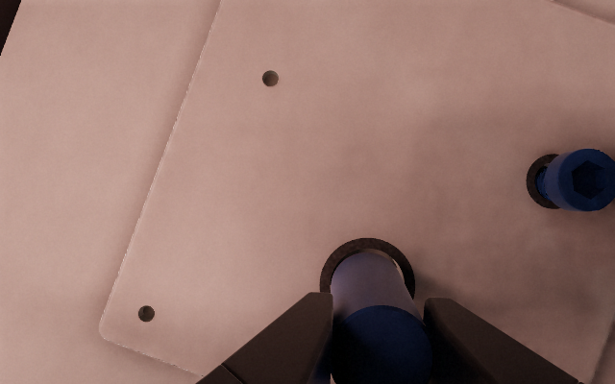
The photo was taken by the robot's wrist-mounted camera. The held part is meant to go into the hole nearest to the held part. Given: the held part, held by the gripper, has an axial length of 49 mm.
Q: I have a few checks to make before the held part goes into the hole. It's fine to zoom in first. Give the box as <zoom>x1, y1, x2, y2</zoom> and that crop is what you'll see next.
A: <zoom>270, 194, 460, 384</zoom>
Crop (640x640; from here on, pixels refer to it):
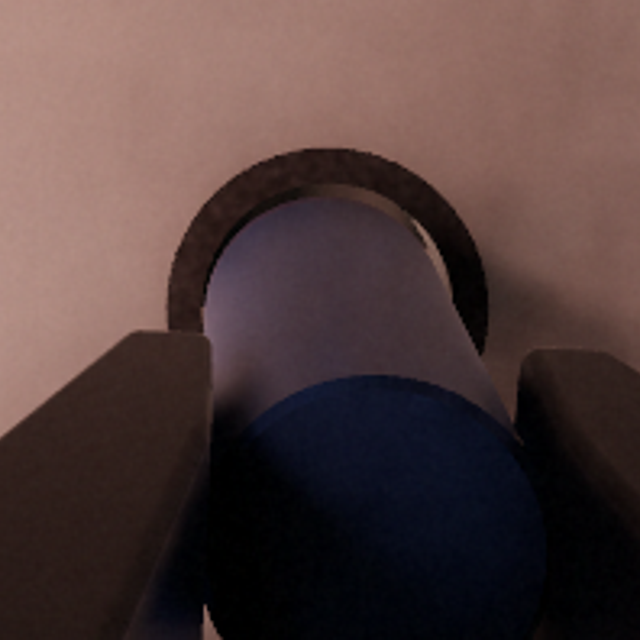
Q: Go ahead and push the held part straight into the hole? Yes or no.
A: No. Tilt the held part's tail end 5° up in the image, pivoting on its leading end. Then slide it straight in.
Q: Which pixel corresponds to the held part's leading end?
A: (324,313)
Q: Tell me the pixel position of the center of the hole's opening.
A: (327,308)
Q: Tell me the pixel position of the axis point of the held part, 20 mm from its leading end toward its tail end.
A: (341,388)
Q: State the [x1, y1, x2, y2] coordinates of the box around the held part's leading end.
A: [204, 195, 444, 430]
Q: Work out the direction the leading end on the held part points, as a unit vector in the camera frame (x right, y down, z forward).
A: [0.04, -0.07, 1.00]
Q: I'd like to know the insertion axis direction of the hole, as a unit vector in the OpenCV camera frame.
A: [0.01, 0.02, 1.00]
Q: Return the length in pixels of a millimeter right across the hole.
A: 14.6
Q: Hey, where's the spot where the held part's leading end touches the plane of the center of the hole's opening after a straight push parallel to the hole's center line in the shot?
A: (320,307)
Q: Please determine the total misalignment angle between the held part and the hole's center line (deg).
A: 5
